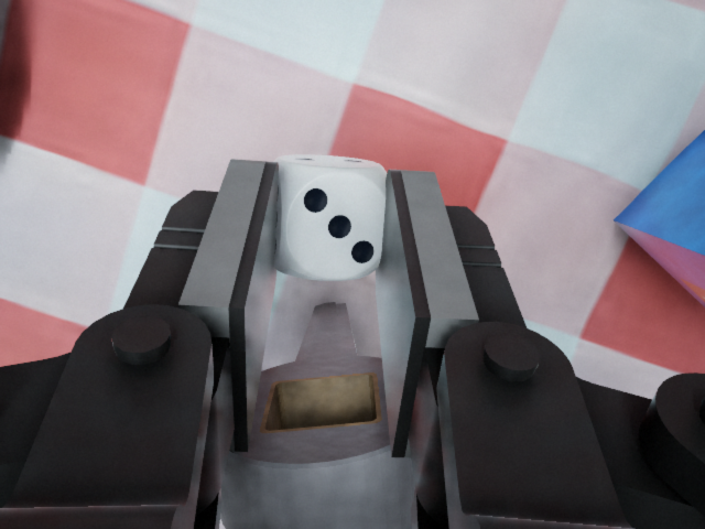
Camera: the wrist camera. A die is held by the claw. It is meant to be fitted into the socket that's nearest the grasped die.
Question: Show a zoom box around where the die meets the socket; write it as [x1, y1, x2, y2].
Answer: [140, 89, 580, 529]
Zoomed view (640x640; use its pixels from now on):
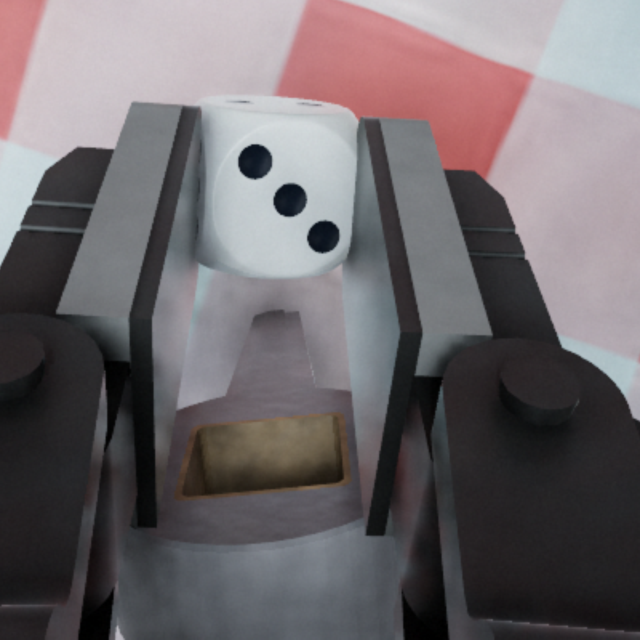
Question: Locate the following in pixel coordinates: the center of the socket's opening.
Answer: (265, 452)
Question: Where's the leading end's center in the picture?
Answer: (265, 258)
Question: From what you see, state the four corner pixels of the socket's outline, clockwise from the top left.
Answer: (197, 427), (337, 414), (344, 482), (180, 497)
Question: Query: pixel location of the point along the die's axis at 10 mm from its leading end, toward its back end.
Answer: (271, 172)
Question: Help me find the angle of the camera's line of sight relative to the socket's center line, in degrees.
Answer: 64.2°
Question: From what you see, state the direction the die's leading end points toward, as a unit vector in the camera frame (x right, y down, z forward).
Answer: [-0.07, 0.96, 0.26]
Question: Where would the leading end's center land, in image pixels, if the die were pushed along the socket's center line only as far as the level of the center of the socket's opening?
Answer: (286, 450)
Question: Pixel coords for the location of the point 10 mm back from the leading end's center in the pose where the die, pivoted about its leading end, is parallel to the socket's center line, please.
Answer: (256, 172)
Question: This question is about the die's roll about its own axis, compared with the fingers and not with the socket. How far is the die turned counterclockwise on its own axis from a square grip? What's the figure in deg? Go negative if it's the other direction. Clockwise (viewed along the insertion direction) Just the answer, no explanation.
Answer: 13.5
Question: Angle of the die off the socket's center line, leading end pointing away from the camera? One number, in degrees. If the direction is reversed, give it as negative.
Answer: 1.9
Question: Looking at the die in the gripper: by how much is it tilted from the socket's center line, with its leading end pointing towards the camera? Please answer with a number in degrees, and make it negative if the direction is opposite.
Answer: -1.9
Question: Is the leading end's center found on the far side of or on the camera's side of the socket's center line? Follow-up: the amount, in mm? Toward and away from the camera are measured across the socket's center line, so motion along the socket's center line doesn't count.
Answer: 0 mm
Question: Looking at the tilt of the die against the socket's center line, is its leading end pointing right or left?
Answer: Left
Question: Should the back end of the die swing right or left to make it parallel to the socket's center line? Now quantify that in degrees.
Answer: Left, 9.4°
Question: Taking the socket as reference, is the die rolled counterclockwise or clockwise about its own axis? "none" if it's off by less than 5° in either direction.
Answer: Counterclockwise
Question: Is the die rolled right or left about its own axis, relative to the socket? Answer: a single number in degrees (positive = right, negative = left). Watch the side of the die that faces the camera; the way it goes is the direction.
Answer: 15.2
